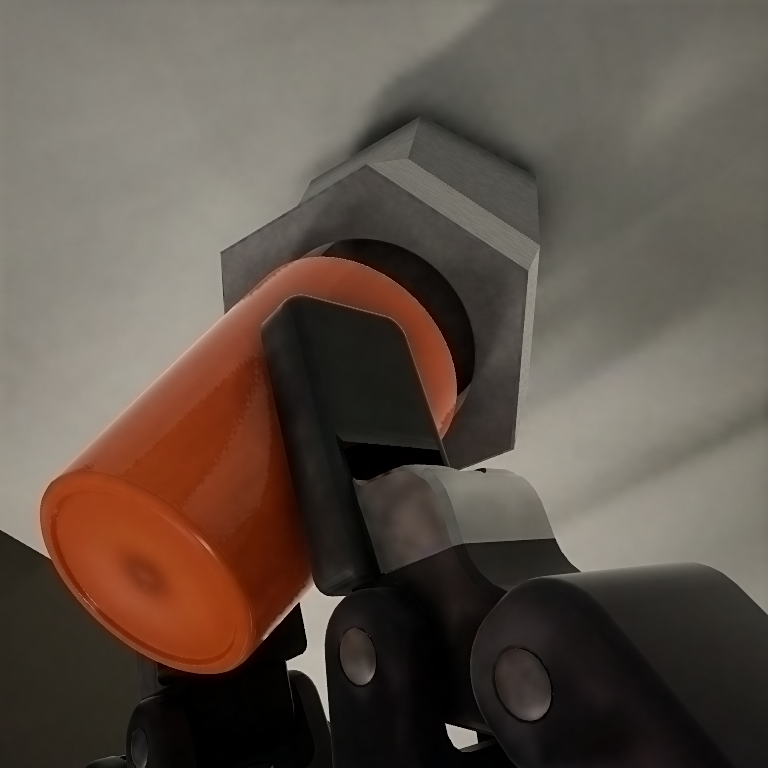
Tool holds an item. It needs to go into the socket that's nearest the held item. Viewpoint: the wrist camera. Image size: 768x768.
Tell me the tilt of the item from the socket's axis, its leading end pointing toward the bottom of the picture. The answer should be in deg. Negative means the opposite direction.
-11

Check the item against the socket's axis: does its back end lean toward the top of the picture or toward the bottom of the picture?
down

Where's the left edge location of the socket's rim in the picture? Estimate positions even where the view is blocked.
(262, 342)

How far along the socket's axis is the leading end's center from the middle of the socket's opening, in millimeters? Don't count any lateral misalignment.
12.1 mm

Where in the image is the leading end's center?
(344, 369)

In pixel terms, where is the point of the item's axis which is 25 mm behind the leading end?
(267, 449)

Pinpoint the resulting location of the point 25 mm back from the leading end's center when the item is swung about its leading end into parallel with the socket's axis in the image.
(288, 423)

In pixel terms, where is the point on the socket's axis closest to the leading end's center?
(344, 369)

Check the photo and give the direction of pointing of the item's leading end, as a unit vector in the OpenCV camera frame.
[0.41, -0.48, 0.78]

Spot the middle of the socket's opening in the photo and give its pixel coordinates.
(364, 350)

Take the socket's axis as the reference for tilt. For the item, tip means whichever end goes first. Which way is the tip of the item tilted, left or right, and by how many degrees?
Right, 9 degrees

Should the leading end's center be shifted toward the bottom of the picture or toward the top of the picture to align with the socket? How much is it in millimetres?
0.1 mm down
